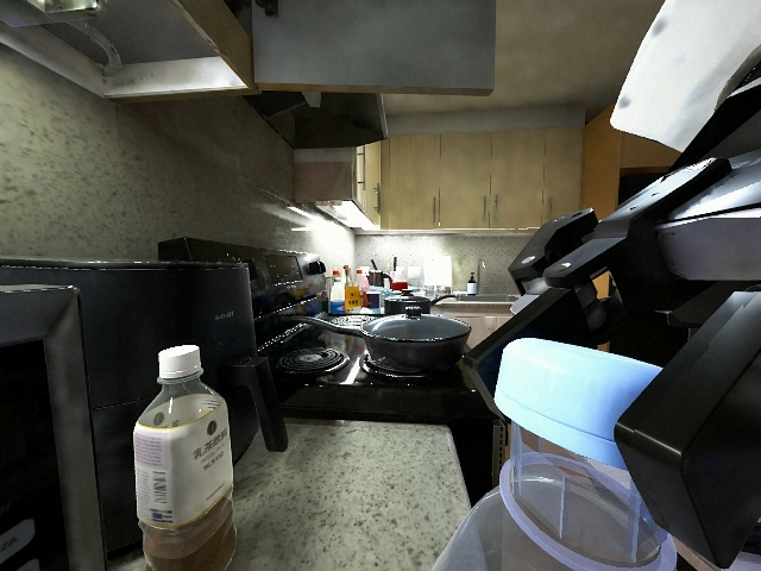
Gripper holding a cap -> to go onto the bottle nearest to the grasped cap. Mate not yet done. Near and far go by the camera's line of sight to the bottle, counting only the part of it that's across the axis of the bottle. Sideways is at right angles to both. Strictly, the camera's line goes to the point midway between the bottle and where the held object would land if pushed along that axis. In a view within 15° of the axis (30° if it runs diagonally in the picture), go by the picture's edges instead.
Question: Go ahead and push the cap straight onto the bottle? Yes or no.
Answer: No. Tilt the cap's tail end 5° left and 12° towards the camera, pivoting on its bottom. Shift the cap 0.09 cm right. Then guide it straight on.
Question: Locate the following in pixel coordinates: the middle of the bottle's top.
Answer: [578, 441]
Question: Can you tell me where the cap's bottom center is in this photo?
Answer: [574, 425]
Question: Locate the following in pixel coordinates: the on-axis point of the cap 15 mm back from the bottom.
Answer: [585, 357]
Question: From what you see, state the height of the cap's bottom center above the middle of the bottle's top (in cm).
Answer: 0.31 cm
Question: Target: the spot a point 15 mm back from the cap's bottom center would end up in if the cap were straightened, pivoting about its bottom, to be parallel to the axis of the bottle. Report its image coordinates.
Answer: [577, 358]
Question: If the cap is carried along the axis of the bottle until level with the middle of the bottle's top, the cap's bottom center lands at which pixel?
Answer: [573, 439]
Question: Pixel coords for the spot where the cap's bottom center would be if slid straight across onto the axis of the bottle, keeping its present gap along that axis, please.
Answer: [579, 427]
